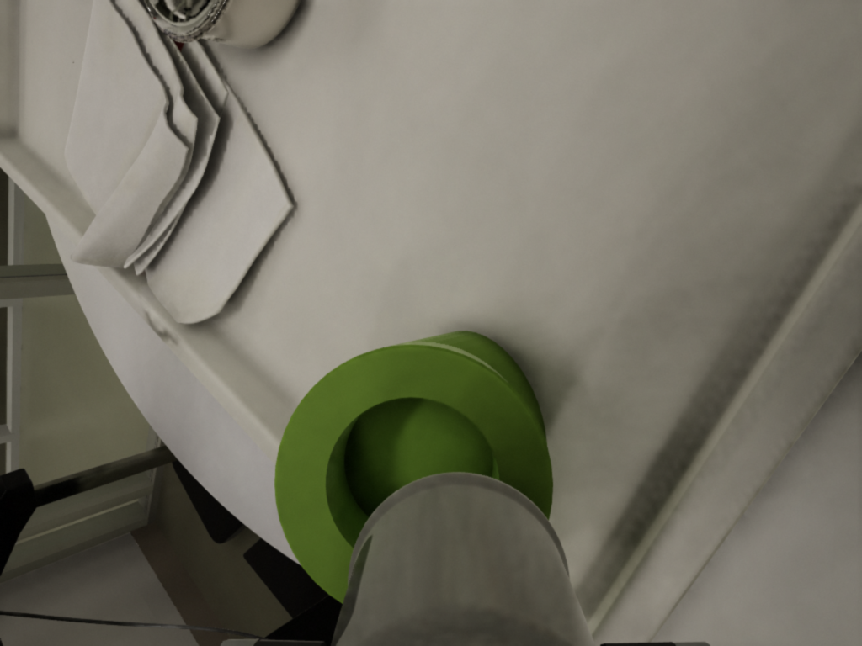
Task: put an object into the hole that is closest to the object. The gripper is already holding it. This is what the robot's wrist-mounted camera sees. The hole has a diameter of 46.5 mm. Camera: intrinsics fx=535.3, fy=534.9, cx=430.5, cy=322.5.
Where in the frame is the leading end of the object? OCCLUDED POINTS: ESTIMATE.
(458,580)
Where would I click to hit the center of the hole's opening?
(412,484)
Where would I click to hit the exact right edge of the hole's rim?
(499,495)
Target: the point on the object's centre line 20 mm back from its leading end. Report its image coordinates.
(460,633)
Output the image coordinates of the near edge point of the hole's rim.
(422,397)
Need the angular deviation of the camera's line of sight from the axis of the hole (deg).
17 deg
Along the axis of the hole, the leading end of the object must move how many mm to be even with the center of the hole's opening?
29 mm
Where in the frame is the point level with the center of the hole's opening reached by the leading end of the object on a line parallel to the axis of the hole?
(457,528)
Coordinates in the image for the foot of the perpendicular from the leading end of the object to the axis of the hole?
(400,524)
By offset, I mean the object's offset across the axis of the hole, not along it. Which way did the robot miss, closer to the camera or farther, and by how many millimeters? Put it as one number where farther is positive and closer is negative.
+10 mm
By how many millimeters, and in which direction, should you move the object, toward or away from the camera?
10 mm toward the camera
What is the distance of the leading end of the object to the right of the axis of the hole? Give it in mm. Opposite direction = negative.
13
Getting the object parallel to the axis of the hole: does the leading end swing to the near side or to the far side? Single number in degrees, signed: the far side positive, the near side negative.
-1
